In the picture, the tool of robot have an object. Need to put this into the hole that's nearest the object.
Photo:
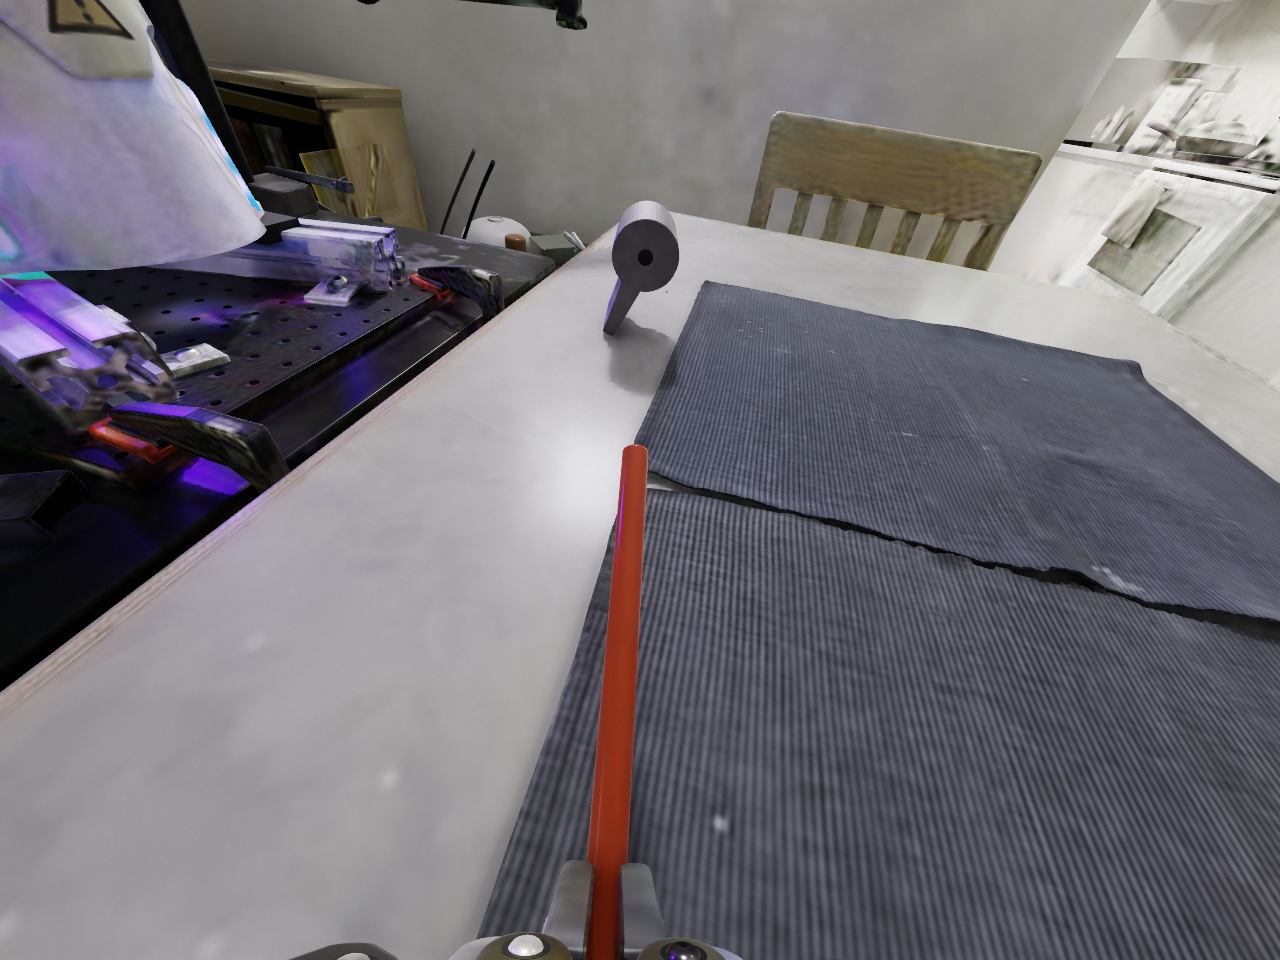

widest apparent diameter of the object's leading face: 26 px
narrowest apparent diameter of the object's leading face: 14 px
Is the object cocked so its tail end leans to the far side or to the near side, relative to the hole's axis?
far side
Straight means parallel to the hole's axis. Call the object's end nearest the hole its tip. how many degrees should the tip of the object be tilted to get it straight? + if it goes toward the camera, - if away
-17°
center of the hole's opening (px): [645, 257]
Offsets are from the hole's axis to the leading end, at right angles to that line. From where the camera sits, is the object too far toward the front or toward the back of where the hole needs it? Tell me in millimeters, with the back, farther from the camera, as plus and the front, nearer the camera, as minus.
-6 mm
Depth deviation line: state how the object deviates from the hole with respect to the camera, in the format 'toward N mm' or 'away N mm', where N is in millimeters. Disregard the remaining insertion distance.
toward 6 mm
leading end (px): [635, 451]
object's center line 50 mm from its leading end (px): [624, 604]
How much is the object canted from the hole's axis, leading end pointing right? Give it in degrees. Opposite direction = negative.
1
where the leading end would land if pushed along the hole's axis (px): [646, 248]
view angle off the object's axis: 56°
